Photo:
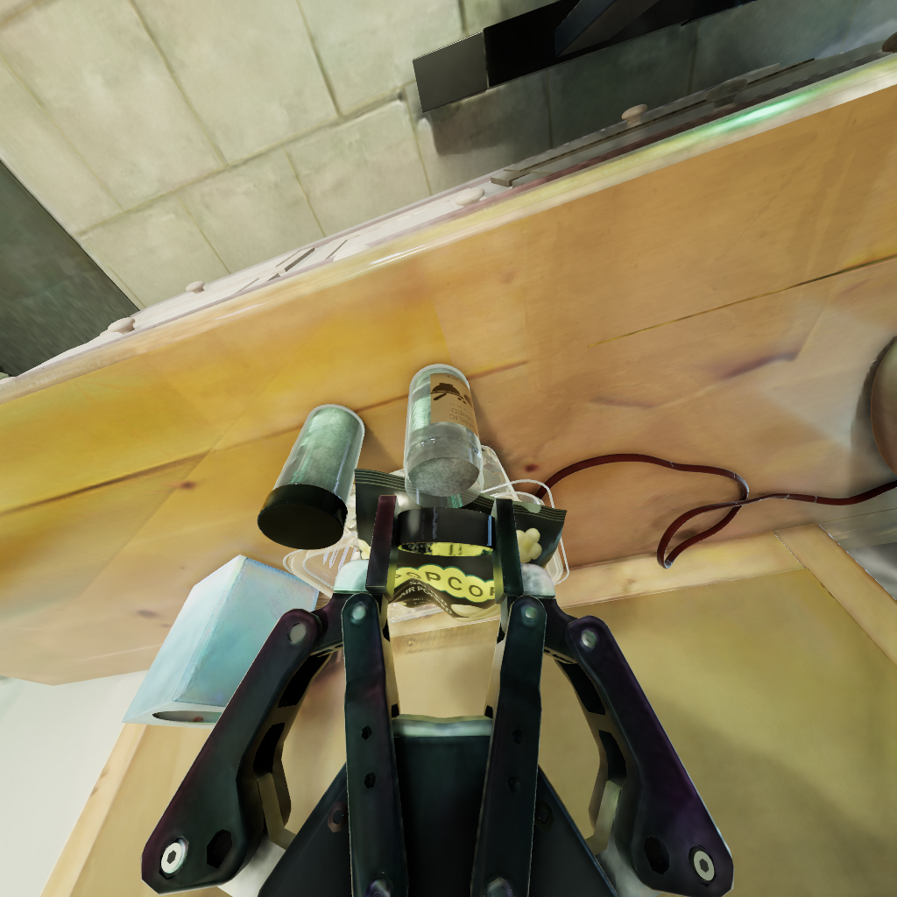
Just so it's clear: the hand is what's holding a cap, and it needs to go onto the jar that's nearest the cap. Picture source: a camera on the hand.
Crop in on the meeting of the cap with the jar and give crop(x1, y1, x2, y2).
crop(360, 410, 550, 600)
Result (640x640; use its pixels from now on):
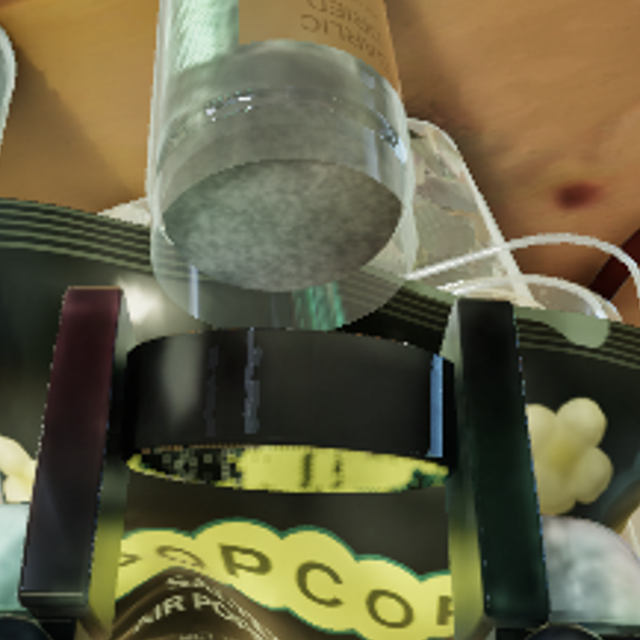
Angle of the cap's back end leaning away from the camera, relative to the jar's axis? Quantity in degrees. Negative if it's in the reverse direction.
23
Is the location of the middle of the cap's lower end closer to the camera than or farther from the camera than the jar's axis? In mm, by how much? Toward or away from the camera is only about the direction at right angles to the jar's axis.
Farther, 1 mm
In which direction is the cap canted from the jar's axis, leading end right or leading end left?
Right
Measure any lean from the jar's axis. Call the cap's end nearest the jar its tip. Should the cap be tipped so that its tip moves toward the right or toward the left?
Its tip should move toward the left.
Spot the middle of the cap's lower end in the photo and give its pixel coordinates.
[292, 370]
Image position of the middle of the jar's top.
[282, 213]
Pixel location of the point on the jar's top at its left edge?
[161, 220]
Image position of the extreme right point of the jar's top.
[402, 206]
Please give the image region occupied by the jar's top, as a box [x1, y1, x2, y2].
[162, 124, 402, 290]
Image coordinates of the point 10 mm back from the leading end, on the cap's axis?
[288, 447]
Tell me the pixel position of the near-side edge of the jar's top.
[277, 123]
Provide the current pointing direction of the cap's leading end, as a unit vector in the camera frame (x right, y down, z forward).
[0.05, -0.90, 0.42]
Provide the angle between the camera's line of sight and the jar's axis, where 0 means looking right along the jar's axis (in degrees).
46 degrees
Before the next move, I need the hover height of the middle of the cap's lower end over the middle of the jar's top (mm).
28 mm
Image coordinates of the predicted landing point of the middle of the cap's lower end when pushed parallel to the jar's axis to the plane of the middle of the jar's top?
[283, 216]
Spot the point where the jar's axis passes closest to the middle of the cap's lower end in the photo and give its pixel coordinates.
[291, 368]
